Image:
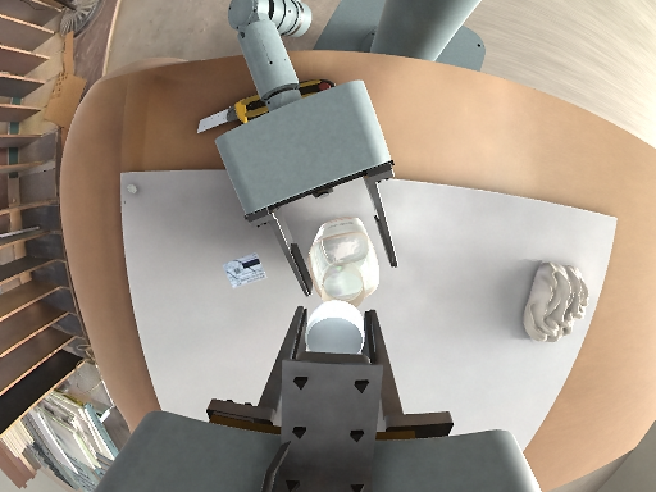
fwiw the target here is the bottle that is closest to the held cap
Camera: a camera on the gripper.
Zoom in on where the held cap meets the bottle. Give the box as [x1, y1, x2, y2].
[270, 230, 400, 360]
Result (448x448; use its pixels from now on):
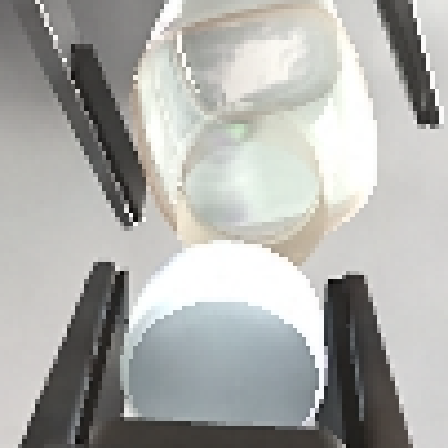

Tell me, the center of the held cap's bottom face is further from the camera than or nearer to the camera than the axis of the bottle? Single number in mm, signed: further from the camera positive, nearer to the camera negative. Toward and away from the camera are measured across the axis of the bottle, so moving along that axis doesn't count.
13.0

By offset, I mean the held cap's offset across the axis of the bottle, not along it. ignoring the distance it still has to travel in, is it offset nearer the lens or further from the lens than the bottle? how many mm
further from the lens, 13.0 mm
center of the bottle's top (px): (251, 214)
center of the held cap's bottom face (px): (226, 326)
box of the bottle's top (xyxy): [175, 142, 327, 282]
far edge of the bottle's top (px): (249, 282)
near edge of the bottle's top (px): (254, 142)
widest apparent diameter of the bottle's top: 152 px
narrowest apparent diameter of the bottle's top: 137 px
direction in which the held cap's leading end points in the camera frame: [0.06, -0.25, 0.97]
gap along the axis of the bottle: 26.6 mm
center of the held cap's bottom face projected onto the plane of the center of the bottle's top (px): (229, 267)
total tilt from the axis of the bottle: 1°
